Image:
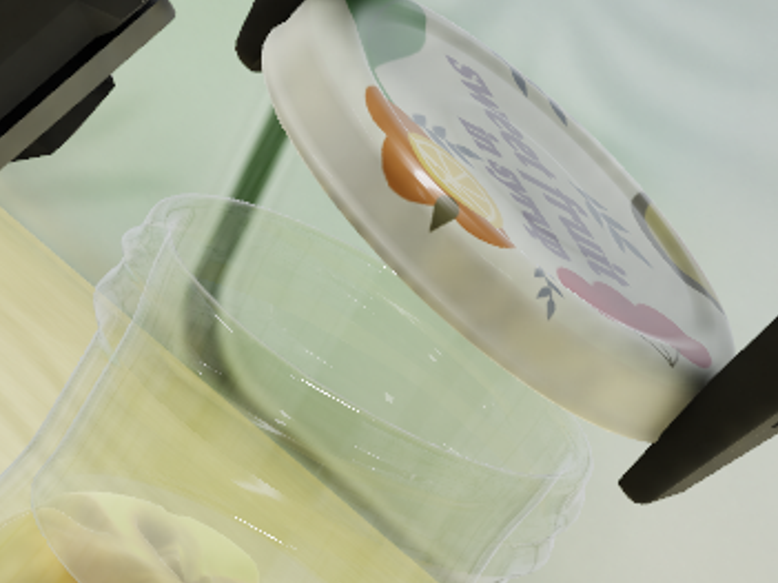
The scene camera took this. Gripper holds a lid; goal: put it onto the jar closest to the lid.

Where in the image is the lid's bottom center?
(478, 233)
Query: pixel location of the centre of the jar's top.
(377, 332)
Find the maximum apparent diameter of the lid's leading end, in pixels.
578 px
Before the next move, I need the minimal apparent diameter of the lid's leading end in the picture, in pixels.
167 px
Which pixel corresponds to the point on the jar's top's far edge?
(414, 273)
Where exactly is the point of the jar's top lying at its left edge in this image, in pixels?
(157, 197)
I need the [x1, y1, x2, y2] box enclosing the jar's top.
[156, 187, 596, 483]
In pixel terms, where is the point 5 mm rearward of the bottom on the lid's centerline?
(510, 199)
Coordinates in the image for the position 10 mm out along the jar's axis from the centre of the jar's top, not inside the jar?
(425, 253)
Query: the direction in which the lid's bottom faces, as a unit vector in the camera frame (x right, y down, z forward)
[-0.65, 0.68, 0.33]
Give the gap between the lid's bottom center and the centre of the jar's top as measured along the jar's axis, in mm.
15.0 mm
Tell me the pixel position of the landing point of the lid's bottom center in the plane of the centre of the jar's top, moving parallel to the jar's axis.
(405, 351)
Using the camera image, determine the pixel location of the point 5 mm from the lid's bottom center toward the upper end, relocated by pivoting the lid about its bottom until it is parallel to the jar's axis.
(503, 193)
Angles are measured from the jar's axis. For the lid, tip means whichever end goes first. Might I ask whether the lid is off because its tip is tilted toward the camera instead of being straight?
No
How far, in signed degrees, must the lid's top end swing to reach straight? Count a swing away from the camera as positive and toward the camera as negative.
+3°
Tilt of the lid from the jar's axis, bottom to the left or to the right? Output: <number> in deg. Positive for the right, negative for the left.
-12
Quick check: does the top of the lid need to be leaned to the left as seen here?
Yes.
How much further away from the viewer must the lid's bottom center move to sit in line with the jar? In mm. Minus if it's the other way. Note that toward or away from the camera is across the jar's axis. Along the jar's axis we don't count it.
+0.7
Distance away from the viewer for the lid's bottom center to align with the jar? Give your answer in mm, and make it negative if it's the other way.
+0.7
